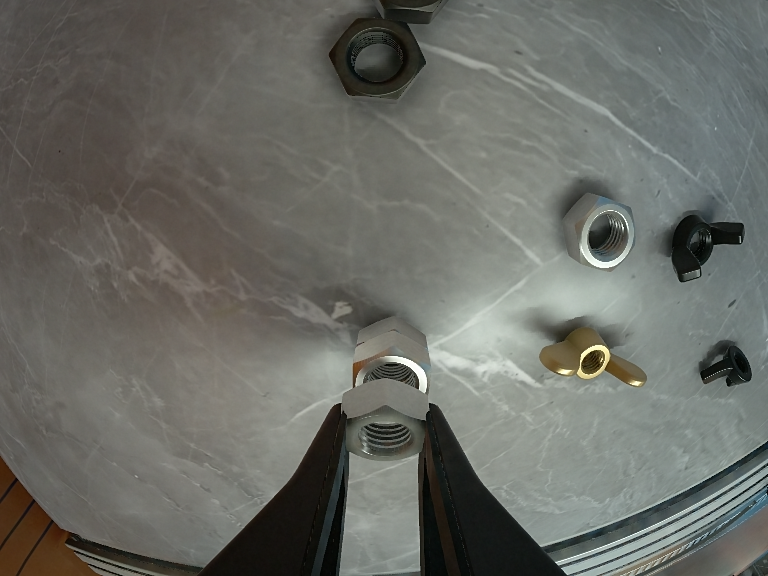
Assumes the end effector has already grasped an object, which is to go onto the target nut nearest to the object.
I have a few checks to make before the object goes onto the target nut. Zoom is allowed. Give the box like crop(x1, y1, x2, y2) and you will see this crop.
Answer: crop(330, 290, 480, 440)
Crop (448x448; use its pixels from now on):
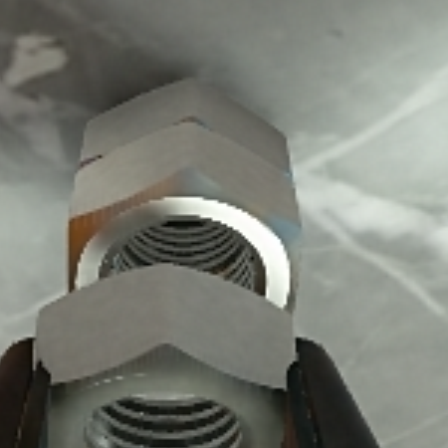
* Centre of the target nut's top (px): (182, 288)
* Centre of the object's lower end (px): (164, 348)
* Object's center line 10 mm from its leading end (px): (162, 431)
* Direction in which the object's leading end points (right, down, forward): [0.01, -0.53, 0.85]
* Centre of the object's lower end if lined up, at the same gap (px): (182, 328)
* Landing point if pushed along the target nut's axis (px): (164, 307)
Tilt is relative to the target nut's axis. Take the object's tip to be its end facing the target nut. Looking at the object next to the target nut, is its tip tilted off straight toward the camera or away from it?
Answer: Its tip is tilted off toward the camera.
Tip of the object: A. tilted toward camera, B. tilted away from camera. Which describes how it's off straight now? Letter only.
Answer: A
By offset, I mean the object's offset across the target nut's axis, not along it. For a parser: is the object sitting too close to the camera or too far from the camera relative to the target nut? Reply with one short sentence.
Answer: It is too far from the camera.
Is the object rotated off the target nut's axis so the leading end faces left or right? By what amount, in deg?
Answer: Left, 0.3°
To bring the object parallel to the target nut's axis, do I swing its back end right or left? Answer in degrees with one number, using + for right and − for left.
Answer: -0.3
